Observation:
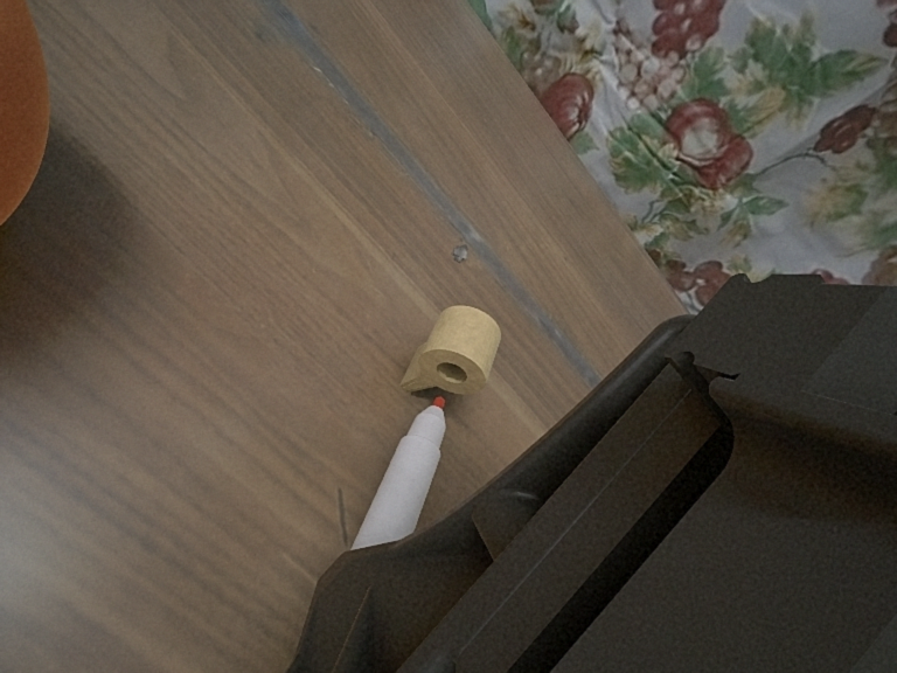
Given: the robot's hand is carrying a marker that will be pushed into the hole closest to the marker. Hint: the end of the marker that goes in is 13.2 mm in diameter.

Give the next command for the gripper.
Swing the marker's back end 9° to the far side, pivoting on its leading end. Shift the marker 2.2 mm to the near side. Then guide it straight in.
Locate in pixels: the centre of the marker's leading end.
[441, 397]
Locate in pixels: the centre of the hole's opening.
[451, 373]
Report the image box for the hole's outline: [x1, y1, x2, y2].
[436, 362, 467, 383]
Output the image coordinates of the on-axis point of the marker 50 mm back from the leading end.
[398, 503]
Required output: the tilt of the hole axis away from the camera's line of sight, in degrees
56°
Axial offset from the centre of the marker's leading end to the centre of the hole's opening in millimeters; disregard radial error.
12.1 mm
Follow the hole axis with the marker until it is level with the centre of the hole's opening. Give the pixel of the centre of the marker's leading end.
[450, 375]
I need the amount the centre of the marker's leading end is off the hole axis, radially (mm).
2.2 mm
